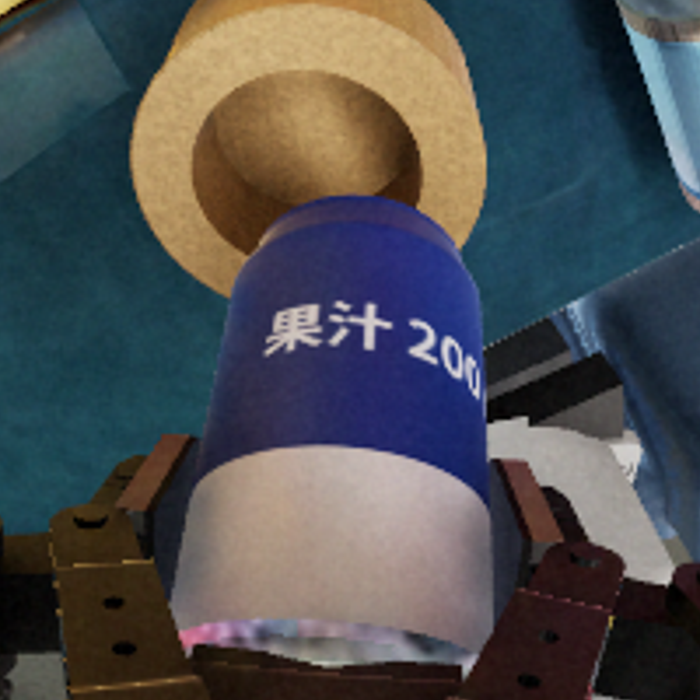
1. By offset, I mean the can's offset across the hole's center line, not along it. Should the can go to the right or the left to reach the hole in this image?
The left
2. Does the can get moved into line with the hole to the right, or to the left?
left
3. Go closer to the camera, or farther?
Closer.
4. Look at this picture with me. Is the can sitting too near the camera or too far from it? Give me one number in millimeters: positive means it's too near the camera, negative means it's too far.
-14.1 mm
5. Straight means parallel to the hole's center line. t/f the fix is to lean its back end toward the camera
true
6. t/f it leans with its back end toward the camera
false
